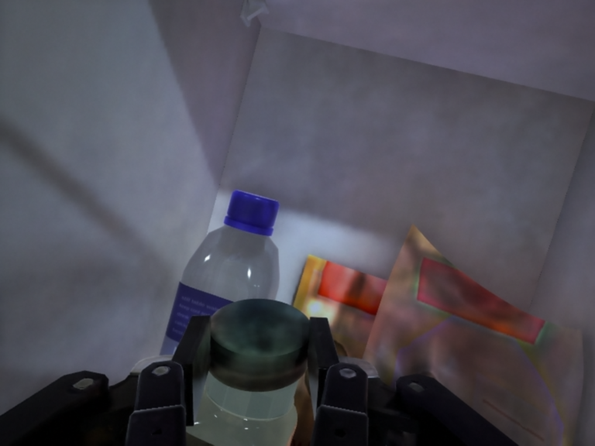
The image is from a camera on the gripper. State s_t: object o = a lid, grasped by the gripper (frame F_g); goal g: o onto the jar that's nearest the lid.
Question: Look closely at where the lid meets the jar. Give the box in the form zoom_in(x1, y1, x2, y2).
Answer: zoom_in(190, 256, 380, 446)
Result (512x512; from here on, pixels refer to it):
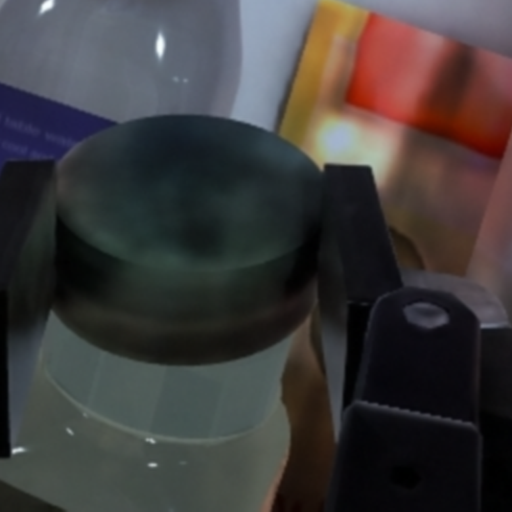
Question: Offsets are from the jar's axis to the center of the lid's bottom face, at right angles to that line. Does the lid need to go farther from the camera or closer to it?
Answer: Farther from the camera, by 2 mm.
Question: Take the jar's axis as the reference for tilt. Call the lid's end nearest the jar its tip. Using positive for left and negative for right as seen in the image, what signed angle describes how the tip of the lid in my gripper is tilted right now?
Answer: -9°
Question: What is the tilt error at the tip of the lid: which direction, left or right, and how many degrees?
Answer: Right, 9°
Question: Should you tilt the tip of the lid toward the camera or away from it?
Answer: toward
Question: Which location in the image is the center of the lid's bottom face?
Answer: [183, 267]
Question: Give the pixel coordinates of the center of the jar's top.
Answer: [178, 298]
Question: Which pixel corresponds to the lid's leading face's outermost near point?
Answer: [162, 366]
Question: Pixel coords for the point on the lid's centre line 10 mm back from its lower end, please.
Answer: [188, 213]
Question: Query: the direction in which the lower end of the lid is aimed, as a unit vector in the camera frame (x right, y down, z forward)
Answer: [-0.10, 0.95, 0.28]
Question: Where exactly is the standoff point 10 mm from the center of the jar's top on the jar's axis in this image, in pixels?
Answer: [194, 240]
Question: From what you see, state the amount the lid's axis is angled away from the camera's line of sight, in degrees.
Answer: 54
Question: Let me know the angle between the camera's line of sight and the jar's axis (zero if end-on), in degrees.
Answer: 65
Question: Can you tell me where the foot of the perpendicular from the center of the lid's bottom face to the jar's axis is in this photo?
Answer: [188, 262]
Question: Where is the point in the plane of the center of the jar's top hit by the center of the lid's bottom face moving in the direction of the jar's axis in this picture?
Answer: [173, 304]
